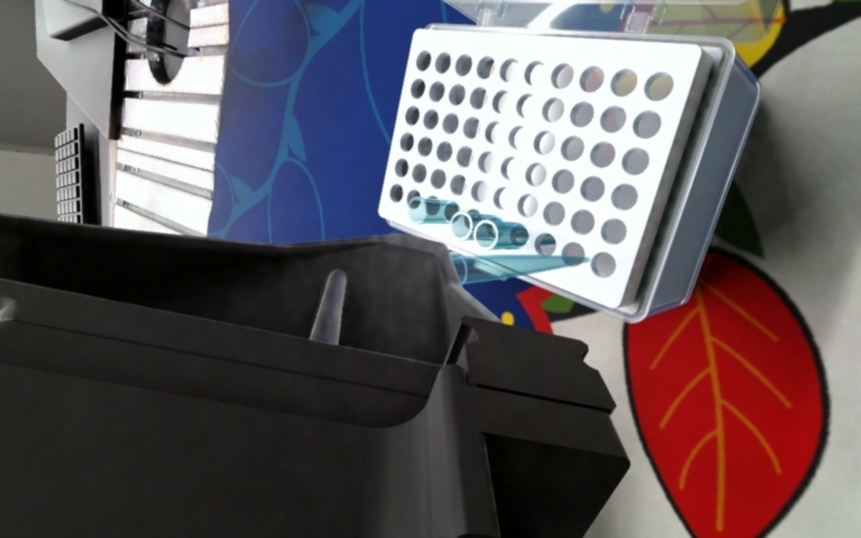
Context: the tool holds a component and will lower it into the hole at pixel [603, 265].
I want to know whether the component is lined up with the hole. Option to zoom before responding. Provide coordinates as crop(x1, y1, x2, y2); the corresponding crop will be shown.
crop(500, 180, 650, 330)
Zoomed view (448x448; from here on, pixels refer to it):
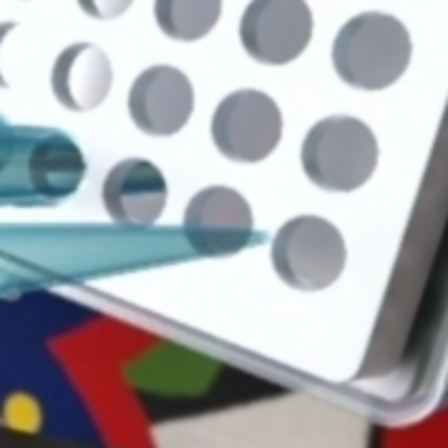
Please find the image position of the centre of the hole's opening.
(308, 253)
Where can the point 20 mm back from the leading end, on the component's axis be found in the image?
(131, 248)
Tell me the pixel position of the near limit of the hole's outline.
(346, 251)
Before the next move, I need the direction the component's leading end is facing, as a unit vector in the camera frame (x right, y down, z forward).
[0.81, -0.06, 0.58]
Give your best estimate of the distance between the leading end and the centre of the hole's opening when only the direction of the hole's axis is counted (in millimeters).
2.6
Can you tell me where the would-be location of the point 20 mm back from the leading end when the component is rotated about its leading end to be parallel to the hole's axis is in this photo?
(169, 241)
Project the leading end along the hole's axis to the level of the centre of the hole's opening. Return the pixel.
(276, 236)
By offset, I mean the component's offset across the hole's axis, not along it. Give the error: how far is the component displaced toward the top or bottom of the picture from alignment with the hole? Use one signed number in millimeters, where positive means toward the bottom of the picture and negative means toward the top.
-2.0 mm
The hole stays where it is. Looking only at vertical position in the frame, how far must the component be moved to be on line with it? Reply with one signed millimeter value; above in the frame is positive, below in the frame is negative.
-2.0 mm
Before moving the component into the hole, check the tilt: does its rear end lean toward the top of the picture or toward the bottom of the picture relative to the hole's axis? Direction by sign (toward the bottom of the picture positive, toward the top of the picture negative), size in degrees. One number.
1
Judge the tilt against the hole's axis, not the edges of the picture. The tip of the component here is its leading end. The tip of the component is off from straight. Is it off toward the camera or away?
toward
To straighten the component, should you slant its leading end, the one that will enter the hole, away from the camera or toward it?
away
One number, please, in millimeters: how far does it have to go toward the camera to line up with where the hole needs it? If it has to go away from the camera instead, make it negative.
+3.3 mm
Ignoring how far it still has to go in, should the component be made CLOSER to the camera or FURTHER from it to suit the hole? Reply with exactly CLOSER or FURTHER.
CLOSER
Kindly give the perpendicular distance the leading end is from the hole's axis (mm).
3.8
